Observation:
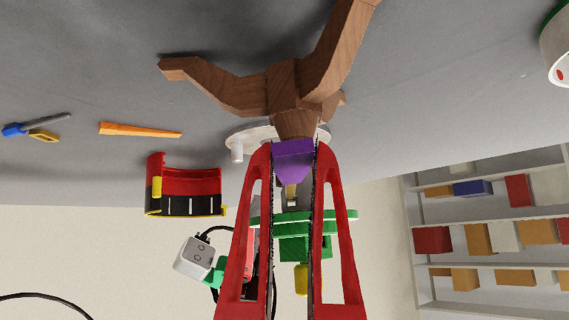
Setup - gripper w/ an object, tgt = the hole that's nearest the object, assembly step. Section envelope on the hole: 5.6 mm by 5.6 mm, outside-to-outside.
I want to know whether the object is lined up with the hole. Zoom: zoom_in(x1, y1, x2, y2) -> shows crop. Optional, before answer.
zoom_in(240, 140, 340, 240)
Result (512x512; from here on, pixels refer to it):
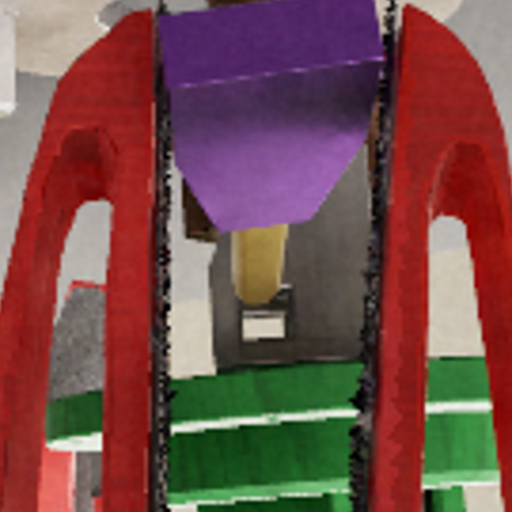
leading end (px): (255, 284)
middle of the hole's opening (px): (266, 313)
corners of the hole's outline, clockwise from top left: (240, 290), (289, 287), (292, 337), (243, 340)
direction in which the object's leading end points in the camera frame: [0.00, 0.34, 0.94]
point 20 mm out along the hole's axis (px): (269, 292)

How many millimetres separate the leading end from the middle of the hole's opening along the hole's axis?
Hard to tell when looking along the axis: about 0 to 20 mm. A look from the side would help.
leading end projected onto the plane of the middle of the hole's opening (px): (253, 295)
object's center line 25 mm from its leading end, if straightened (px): (257, 251)
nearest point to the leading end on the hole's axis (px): (267, 303)

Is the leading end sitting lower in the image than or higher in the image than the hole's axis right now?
higher

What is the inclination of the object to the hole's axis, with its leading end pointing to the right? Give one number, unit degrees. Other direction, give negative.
0

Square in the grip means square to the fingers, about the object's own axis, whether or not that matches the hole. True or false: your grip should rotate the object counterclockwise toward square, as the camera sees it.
False

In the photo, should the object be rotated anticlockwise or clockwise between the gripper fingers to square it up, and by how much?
It should be rotated 10° clockwise between the fingers.

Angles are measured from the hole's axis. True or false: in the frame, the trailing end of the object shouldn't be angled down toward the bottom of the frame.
False
